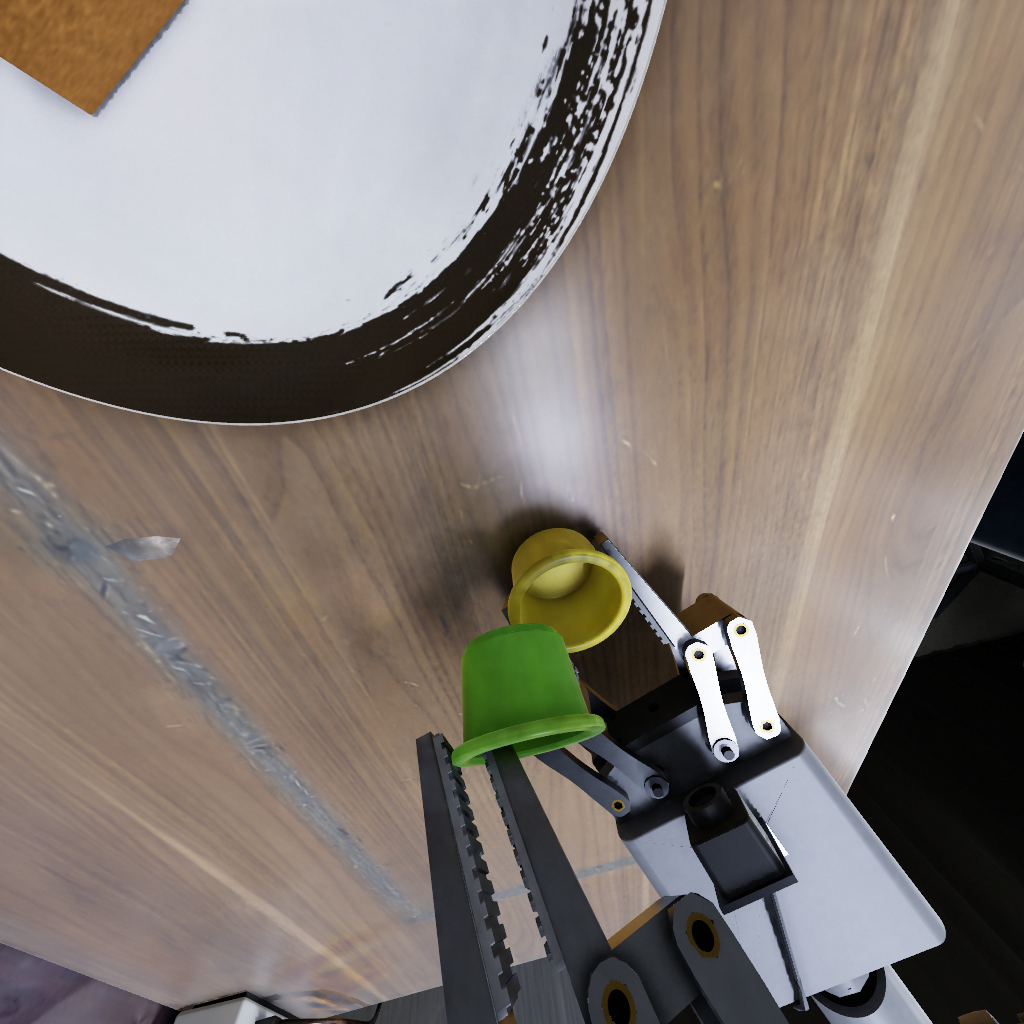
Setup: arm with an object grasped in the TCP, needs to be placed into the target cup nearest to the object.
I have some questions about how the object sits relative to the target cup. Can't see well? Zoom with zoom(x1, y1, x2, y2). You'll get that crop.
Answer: zoom(220, 450, 670, 900)
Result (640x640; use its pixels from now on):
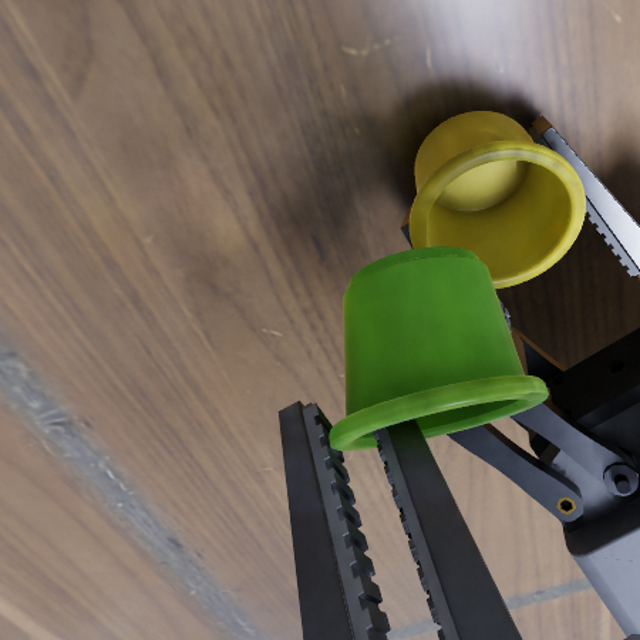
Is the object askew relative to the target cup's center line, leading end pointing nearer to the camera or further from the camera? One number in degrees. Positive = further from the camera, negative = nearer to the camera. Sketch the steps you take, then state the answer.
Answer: If it were straight, the object would be seen about 47° from end-on
It's seen about 71° from end-on
Its tail end leans 71 - 47 = 24° further from the camera, so its leading end points nearer to the camera
Answer: -24
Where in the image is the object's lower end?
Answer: (414, 275)
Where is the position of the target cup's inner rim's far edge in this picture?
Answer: (512, 276)
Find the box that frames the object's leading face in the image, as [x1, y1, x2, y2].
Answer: [348, 245, 478, 300]
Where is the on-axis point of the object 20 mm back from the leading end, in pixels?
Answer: (429, 355)
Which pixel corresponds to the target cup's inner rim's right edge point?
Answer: (572, 202)
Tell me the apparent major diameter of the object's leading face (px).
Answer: 133
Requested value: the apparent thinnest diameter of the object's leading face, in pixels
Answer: 48
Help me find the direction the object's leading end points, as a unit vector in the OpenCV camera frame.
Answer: [-0.18, -0.74, 0.65]
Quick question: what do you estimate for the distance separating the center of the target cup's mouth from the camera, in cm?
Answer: 15.3 cm
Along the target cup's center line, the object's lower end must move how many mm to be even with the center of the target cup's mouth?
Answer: 13.1 mm
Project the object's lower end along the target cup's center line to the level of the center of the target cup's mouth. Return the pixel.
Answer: (408, 241)
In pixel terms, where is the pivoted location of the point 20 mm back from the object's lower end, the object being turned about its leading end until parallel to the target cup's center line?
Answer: (425, 340)
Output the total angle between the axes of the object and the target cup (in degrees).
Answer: 24
